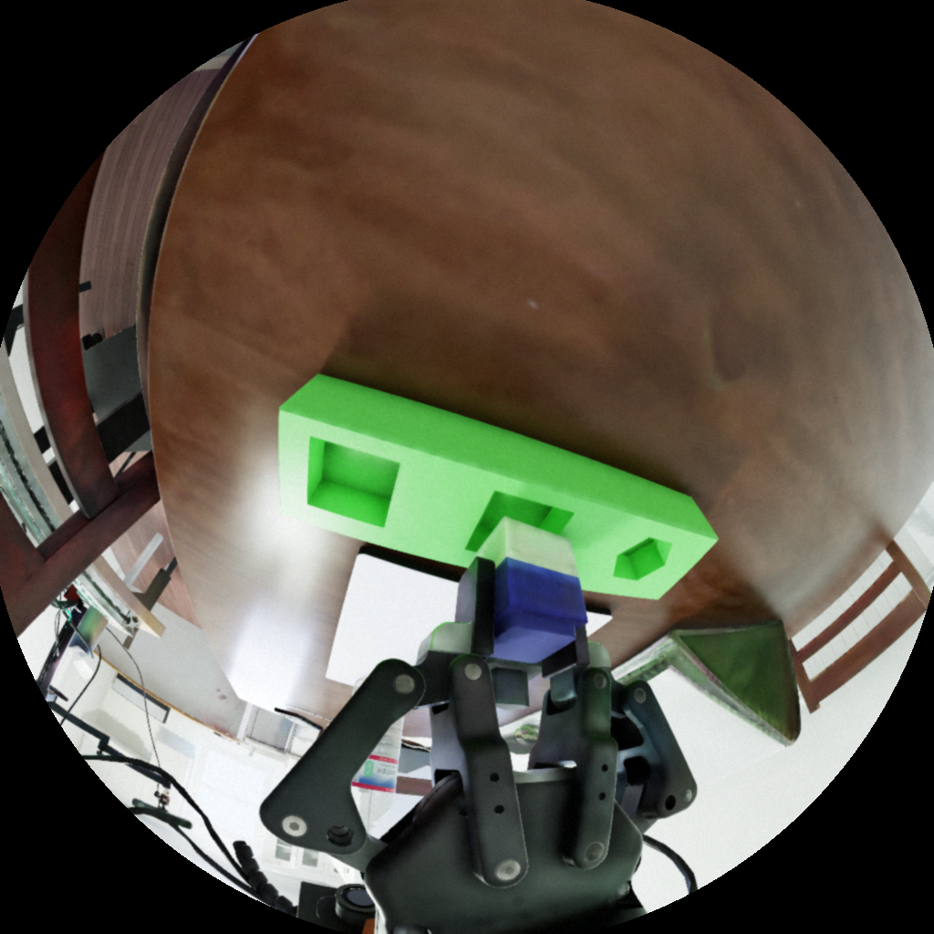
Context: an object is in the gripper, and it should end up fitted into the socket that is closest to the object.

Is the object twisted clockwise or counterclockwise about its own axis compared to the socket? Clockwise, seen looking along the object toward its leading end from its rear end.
Clockwise
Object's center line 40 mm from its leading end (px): [525, 637]
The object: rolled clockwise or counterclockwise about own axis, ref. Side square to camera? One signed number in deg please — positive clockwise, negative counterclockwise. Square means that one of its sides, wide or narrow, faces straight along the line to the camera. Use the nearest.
34
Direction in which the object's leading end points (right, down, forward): [0.04, -0.58, 0.81]
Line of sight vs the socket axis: 46 deg
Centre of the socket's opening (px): [518, 532]
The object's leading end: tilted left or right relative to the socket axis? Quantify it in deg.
Right, 1 deg
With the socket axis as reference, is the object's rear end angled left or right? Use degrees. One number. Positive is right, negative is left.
-1
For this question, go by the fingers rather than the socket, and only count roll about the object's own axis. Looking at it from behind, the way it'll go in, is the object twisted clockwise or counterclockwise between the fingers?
clockwise
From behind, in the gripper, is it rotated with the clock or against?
with
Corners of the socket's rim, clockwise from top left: [494, 490], [575, 512], [536, 565], [464, 549]
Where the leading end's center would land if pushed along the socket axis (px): [518, 546]
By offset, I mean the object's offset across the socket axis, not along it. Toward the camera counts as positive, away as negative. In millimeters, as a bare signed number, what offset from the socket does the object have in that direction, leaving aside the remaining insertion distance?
-8.5
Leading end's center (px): [518, 551]
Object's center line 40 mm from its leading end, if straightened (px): [527, 636]
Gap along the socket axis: 3.0 mm
